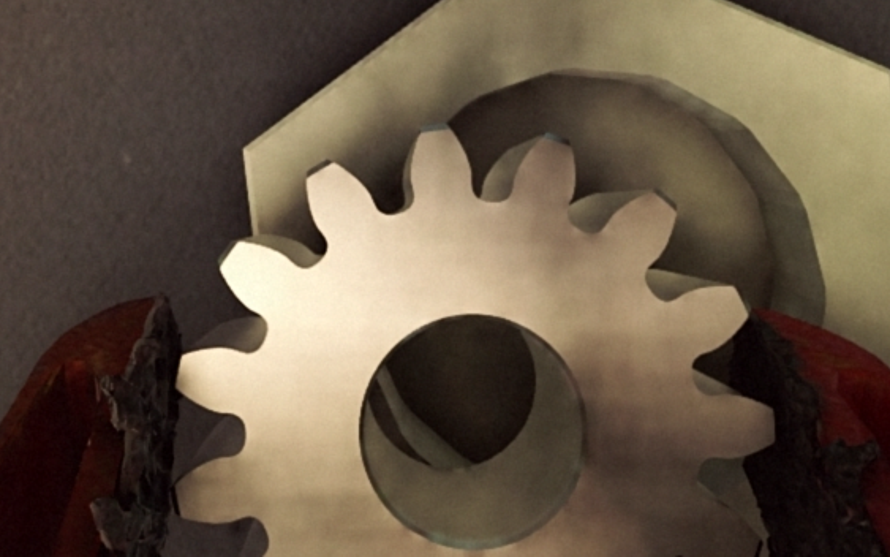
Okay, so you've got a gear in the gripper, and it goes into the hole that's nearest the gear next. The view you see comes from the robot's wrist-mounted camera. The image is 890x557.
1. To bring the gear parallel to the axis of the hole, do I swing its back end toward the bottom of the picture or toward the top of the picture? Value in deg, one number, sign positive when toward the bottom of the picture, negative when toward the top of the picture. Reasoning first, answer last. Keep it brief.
Leading end at [450, 379]
20 mm back along its center line: [467, 417]
If it were straight, that would be at [465, 438]
The difference has a component of 20.4 px toward the top of the picture
At about 13.88 px/mm, that's 20.4 / 13.88 = 1.5 mm
Its back end leans asin(1.5 / 20) = 4° that way, so its leading end points toward the bottom of the picture
Answer: 4

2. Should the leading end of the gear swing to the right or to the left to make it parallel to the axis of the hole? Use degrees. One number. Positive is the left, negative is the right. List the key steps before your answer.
Leading end at [450, 379]
20 mm back along its center line: [467, 417]
If it were straight, that would be at [465, 438]
The difference has a component of 1.8 px to the right
At about 13.66 px/mm, that's 1.8 / 13.66 = 0.1 mm
Its back end leans asin(0.1 / 20) = 0° that way
Answer: 0

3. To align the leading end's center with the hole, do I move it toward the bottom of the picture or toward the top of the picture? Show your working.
Leading end at [450, 379], hole at [593, 299]
Gap along the axis ≈ 5.2 mm
Pushed straight in, it lands at [447, 368]
Its miss has a component of 68.4 px toward the bottom of the picture
Scale that way ≈ 10.8 px/mm
Offset = 68.4 / 10.8 = 6.3 mm
Answer: up

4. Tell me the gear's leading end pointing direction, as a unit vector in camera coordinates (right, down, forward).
[-0.01, 0.13, 0.99]
